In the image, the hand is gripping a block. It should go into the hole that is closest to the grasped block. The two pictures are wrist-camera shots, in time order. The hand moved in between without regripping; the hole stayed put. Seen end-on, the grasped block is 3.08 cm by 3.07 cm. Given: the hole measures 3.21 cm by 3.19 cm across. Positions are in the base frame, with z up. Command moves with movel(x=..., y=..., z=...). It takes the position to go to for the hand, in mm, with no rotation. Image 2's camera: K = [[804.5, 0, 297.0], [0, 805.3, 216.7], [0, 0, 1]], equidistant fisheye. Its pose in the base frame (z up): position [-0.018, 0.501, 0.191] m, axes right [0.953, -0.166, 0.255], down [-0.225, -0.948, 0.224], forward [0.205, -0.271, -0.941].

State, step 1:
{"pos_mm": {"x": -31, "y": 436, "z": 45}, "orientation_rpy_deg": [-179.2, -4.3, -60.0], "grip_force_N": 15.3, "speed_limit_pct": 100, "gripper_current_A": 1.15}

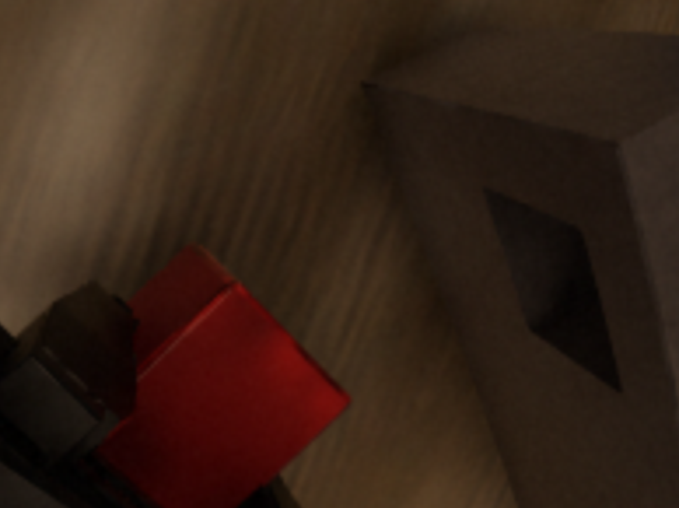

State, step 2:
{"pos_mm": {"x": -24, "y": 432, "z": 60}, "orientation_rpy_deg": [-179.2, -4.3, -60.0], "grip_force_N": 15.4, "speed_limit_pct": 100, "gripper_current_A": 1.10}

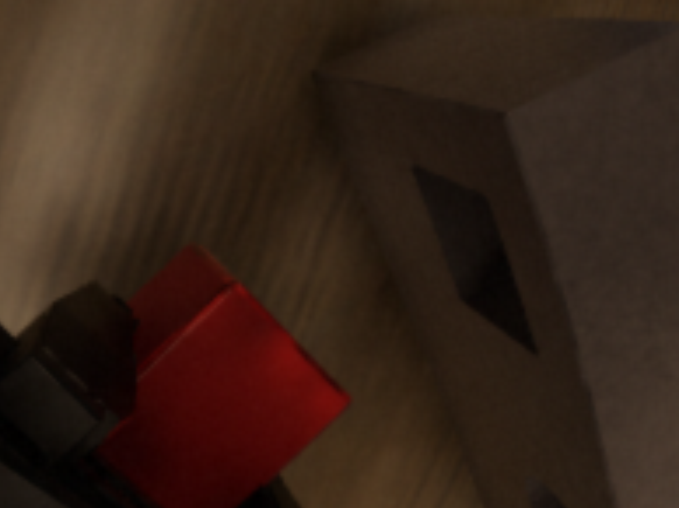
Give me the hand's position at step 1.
{"x": -31, "y": 436, "z": 45}
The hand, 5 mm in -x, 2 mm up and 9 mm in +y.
movel(x=-29, y=441, z=62)
